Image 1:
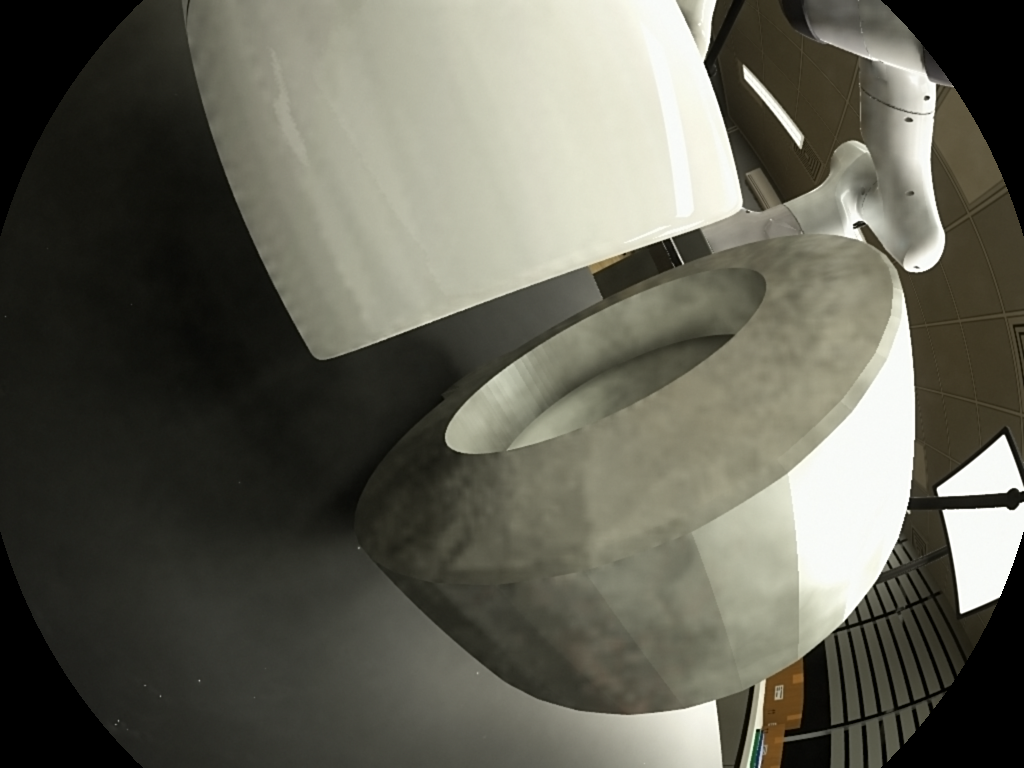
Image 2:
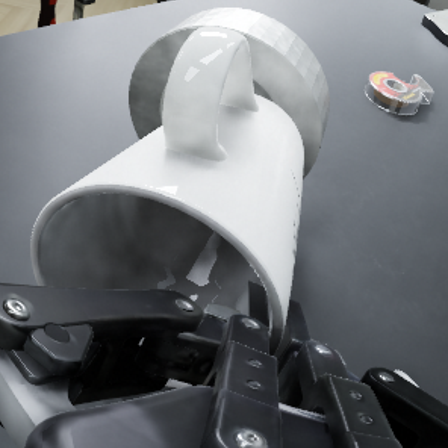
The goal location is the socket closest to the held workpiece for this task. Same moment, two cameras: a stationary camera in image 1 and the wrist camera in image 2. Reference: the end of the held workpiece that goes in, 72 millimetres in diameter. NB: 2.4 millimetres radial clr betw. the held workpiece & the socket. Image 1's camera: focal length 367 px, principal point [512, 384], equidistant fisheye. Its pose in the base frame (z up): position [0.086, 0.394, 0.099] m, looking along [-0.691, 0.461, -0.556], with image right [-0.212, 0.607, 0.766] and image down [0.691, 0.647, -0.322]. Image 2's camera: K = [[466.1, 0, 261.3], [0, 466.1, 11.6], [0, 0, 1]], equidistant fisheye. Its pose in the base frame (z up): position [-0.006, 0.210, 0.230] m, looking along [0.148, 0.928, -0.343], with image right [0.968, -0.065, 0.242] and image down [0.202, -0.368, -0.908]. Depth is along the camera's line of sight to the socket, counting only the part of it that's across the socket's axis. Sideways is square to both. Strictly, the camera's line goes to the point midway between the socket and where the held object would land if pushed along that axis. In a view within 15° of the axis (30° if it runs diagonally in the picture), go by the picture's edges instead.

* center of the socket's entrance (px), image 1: [595, 343]
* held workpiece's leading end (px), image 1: [522, 266]
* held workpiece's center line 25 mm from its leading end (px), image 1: [467, 128]
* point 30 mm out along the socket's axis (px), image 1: [527, 222]
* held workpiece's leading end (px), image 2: [240, 151]
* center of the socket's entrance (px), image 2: [218, 123]
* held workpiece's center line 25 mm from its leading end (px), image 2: [228, 170]
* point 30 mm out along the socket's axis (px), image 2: [199, 150]
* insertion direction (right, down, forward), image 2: [0.26, -0.28, 0.92]
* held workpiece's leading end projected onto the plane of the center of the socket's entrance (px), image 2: [251, 132]
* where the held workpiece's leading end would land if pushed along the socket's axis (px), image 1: [585, 378]
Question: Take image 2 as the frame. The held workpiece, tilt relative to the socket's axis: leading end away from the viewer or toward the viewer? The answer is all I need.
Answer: away
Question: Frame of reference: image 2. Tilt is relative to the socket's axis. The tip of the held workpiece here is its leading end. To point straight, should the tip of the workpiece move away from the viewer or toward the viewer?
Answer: toward
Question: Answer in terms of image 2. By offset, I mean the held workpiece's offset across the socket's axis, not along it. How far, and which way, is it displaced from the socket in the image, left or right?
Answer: 18.8 mm right
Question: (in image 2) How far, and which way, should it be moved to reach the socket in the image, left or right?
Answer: 18.8 mm left
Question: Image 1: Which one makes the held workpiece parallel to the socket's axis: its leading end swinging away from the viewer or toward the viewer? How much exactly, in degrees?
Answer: 5.2° toward
